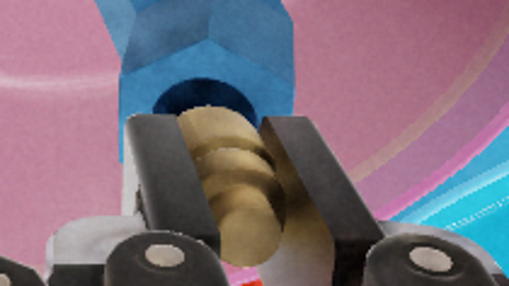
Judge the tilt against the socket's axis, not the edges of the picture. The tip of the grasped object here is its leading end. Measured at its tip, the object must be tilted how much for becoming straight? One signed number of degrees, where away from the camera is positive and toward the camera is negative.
-6.1°

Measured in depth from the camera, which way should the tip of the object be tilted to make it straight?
Toward the camera

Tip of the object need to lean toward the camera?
Yes

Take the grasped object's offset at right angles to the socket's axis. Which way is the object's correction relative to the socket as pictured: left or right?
Left

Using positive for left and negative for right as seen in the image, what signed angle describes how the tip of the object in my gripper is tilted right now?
14.1°

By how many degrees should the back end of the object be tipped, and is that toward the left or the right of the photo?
14.1°, toward the left.

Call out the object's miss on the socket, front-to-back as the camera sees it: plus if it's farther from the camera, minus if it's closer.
-3.0 mm

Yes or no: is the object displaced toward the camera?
Yes

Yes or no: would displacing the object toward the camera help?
No
